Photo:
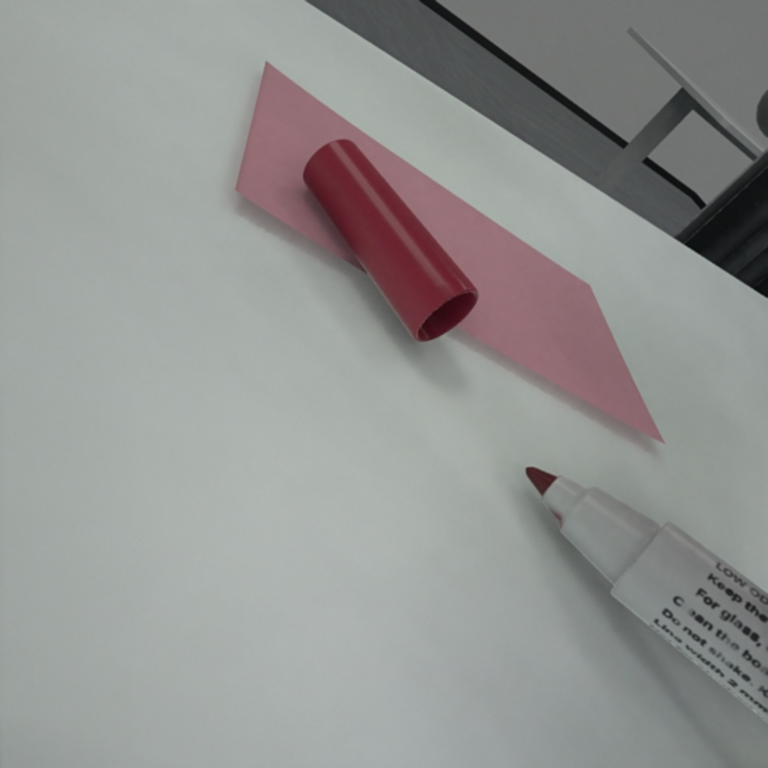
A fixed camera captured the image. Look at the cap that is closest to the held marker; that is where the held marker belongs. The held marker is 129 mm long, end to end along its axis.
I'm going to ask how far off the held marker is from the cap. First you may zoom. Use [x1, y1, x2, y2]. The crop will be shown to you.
[250, 170, 720, 640]
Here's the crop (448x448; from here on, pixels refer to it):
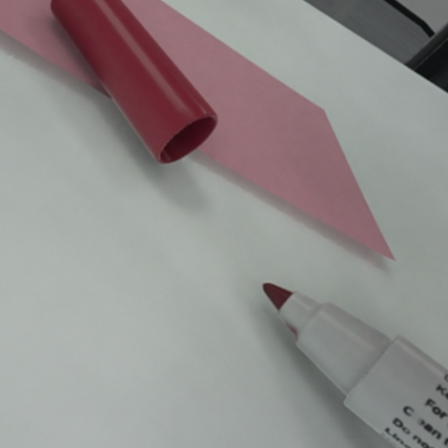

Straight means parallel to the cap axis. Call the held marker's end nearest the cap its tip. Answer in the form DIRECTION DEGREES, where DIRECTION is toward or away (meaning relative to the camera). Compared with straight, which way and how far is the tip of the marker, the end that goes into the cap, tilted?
away 3

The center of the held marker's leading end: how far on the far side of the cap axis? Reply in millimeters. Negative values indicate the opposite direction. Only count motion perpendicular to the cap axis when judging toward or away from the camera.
+2.3

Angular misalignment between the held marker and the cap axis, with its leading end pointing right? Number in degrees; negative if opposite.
-15

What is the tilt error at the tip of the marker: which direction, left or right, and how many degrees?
Left, 15°
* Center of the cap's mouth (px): (188, 140)
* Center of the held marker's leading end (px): (262, 283)
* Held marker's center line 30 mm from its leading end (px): (394, 386)
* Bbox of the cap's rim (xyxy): [160, 117, 215, 161]
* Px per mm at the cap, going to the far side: 1.7
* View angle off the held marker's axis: 79 deg
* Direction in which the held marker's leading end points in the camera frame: [-0.72, -0.58, 0.38]
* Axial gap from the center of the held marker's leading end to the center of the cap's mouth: 32.2 mm
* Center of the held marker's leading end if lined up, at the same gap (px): (284, 265)
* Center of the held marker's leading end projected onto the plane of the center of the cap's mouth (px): (169, 159)
